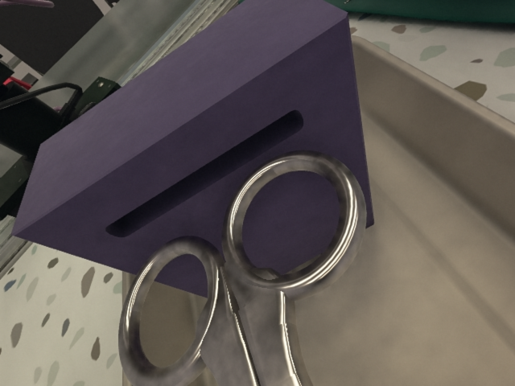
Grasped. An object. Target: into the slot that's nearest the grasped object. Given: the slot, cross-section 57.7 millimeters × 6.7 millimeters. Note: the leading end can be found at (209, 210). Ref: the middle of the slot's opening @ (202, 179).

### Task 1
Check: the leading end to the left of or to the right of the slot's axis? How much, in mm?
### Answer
Left, 0.5 mm
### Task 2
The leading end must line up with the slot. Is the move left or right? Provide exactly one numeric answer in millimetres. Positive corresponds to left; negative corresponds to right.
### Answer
-0.5
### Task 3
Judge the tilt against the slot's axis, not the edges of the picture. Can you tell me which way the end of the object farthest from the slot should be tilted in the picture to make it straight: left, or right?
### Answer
Left
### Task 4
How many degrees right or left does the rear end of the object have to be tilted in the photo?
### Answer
2° left.
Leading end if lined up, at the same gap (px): (211, 210)
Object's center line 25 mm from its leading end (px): (243, 316)
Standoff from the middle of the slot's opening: 10.6 mm
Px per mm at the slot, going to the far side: 2.9
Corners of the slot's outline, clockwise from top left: (100, 230), (298, 106), (306, 126), (122, 239)
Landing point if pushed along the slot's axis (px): (200, 179)
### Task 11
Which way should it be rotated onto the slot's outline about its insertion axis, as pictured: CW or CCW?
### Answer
CW
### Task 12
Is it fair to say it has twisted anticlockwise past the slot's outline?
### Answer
Yes
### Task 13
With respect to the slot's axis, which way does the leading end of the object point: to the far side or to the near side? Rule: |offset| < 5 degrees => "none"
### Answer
Far side
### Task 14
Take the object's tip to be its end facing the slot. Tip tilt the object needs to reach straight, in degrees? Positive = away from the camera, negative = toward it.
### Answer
-8°
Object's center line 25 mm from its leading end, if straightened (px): (241, 325)
